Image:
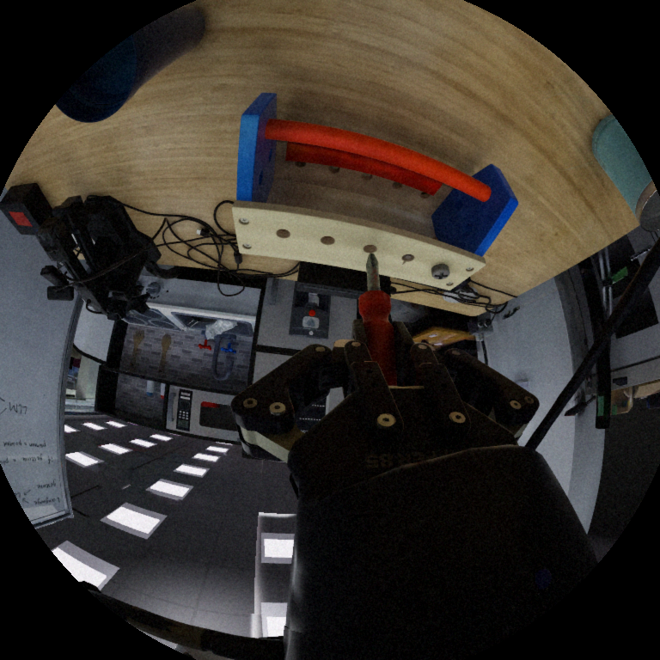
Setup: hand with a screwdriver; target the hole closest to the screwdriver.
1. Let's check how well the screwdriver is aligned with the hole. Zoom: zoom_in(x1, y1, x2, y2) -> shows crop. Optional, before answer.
zoom_in(310, 220, 410, 320)
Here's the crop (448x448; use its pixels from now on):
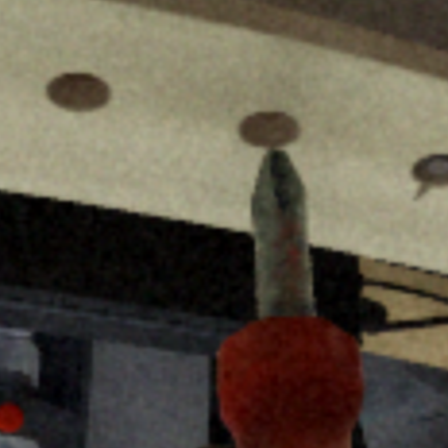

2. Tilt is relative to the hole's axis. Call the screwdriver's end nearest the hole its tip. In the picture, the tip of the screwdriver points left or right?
left

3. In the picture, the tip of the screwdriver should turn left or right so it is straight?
right

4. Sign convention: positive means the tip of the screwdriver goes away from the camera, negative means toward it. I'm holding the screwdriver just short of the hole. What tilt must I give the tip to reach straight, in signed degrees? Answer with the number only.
-13

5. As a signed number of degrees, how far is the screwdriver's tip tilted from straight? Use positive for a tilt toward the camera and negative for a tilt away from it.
-13°

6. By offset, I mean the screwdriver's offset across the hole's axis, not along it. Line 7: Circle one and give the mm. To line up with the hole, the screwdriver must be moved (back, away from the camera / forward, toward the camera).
Back, away from the camera, 3.8 mm

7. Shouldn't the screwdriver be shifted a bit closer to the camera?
No

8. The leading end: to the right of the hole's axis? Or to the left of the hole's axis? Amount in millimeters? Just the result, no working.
right, 1.1 mm
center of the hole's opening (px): (269, 130)
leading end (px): (275, 155)
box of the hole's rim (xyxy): [239, 113, 298, 147]
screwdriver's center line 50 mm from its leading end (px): (288, 350)
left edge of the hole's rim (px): (239, 131)
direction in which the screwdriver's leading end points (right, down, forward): [0.06, -0.86, 0.50]
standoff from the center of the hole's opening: 9.0 mm
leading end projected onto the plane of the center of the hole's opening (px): (274, 119)
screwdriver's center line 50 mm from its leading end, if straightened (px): (278, 382)
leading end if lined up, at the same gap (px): (269, 165)
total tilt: 13 degrees
